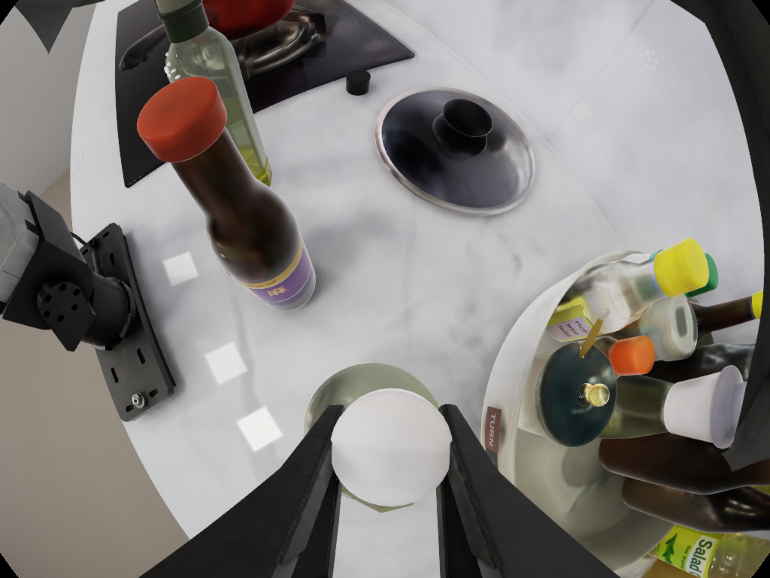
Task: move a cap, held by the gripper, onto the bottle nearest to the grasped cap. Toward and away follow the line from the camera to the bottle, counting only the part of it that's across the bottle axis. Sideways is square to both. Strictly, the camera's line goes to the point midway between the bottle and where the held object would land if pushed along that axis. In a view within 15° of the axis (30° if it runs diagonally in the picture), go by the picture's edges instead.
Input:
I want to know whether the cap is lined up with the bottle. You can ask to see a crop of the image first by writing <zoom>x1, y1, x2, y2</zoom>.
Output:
<zoom>260, 298, 540, 578</zoom>
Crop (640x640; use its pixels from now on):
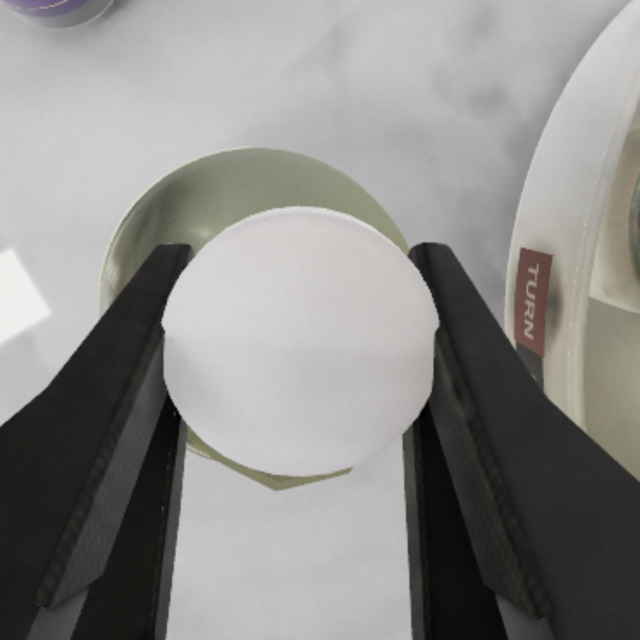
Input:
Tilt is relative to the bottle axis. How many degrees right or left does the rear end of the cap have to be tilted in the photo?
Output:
6° right.
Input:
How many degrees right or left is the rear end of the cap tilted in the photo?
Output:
6° left.
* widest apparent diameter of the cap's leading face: 251 px
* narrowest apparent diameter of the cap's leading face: 236 px
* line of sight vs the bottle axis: 20°
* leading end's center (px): (300, 329)
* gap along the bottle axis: 4.8 mm
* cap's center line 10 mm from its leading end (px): (300, 350)
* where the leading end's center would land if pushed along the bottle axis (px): (295, 321)
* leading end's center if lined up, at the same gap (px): (296, 417)
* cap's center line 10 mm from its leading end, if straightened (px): (310, 348)
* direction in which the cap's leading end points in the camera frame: [0.01, 0.24, 0.97]
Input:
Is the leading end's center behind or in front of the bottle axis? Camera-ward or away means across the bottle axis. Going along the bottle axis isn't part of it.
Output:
in front
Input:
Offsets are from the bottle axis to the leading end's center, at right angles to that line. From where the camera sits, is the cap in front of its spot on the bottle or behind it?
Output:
in front
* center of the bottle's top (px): (292, 405)
